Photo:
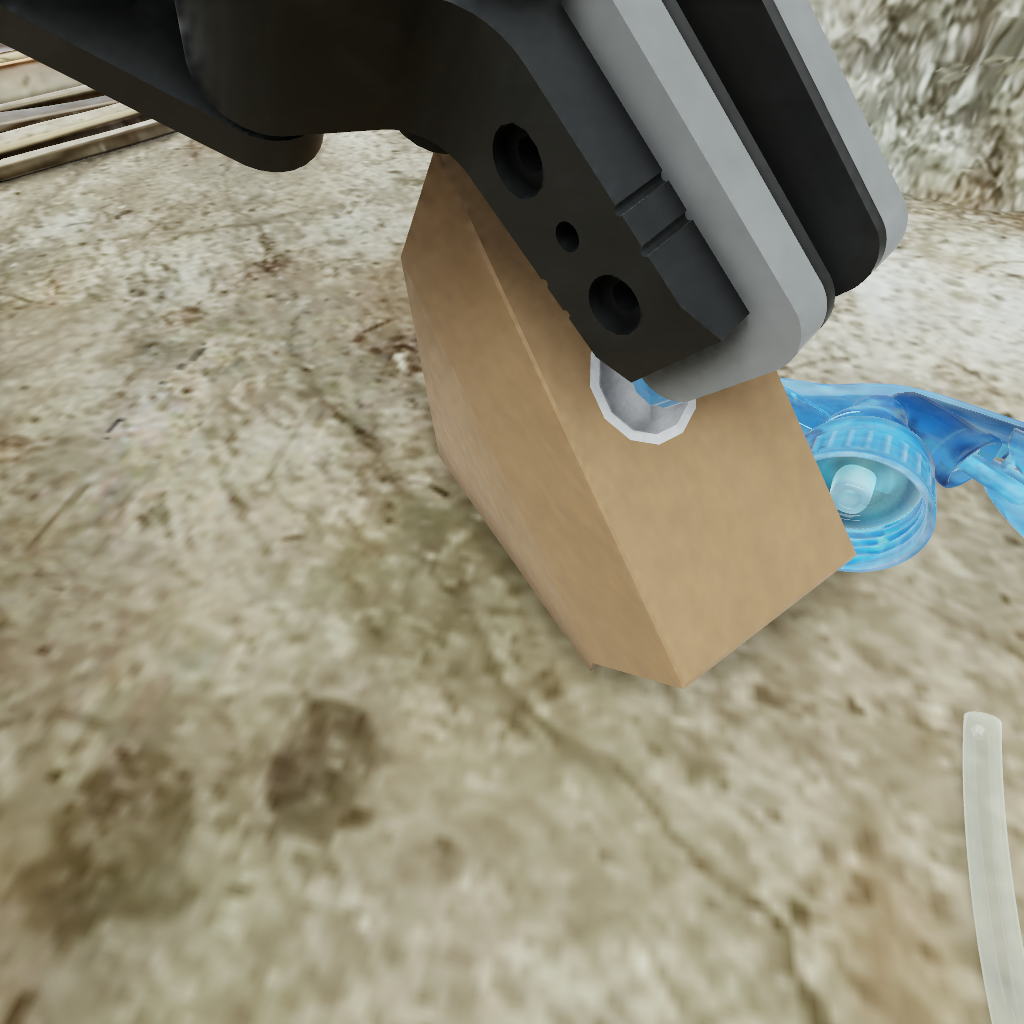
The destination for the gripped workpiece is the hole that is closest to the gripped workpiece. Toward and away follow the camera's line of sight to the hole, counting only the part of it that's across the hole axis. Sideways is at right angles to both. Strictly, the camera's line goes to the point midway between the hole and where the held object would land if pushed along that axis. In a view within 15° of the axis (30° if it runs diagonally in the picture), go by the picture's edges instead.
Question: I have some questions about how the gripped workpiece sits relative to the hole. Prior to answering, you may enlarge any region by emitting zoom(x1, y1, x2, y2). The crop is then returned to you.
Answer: zoom(550, 280, 740, 470)
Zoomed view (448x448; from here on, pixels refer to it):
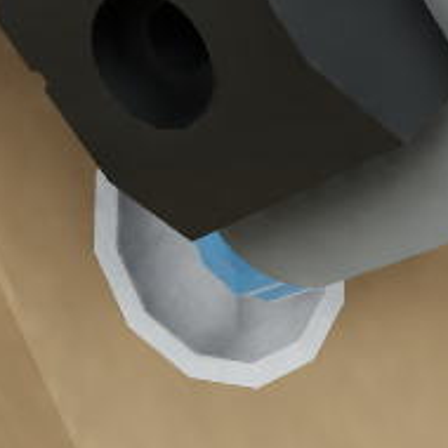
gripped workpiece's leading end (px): (253, 218)
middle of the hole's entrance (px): (224, 239)
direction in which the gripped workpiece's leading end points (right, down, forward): [-0.40, 0.05, 0.91]
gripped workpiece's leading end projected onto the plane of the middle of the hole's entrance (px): (223, 235)
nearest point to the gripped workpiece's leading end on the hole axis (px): (255, 221)
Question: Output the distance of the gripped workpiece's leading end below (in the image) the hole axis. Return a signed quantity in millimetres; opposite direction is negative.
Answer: -0.3
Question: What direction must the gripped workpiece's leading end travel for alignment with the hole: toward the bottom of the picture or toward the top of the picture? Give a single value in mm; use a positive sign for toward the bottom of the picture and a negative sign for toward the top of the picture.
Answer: 0.3
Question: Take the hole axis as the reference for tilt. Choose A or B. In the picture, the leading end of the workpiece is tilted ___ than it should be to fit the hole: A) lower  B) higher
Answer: B
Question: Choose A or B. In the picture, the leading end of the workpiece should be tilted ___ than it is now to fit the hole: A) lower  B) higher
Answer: A
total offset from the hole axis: 0.3 mm
